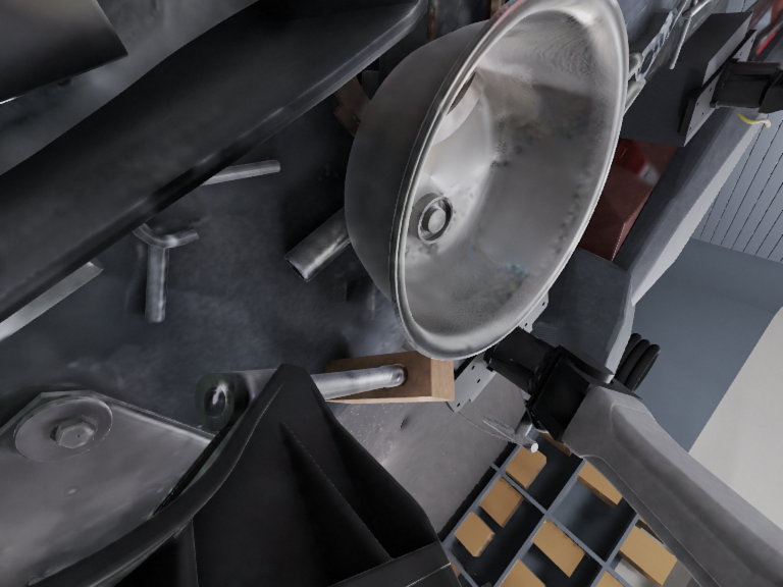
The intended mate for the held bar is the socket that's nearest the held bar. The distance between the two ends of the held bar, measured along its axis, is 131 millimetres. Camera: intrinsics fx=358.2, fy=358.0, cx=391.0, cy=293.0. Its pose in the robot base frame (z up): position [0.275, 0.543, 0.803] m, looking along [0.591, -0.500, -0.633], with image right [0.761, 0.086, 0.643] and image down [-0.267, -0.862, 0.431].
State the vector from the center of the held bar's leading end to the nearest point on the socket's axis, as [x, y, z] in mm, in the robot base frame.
[0.0, 0.0, -0.6]

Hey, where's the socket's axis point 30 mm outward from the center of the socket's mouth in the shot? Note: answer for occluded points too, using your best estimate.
[369, 368]

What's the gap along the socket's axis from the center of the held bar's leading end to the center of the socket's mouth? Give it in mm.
3.0 mm

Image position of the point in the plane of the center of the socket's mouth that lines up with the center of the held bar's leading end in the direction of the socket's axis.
[398, 375]

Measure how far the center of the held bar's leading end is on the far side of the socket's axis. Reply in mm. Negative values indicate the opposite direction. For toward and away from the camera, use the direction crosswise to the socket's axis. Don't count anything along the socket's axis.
-0.5

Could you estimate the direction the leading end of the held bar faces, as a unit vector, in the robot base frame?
[0.83, -0.52, -0.21]

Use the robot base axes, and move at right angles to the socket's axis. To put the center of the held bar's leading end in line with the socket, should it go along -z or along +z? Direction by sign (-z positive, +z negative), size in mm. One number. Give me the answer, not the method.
+0.6

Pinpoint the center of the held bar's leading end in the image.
[395, 374]

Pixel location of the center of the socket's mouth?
[397, 374]

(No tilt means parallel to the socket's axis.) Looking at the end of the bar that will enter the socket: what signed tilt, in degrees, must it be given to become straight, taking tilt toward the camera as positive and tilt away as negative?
10°

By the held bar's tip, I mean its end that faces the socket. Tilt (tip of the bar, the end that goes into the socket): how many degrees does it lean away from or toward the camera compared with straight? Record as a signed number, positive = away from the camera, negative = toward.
10°

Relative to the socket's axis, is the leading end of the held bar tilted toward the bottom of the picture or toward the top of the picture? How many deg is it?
up, 9 degrees

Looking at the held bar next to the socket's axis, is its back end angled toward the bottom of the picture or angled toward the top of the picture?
down

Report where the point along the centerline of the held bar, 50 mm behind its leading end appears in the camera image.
[353, 380]
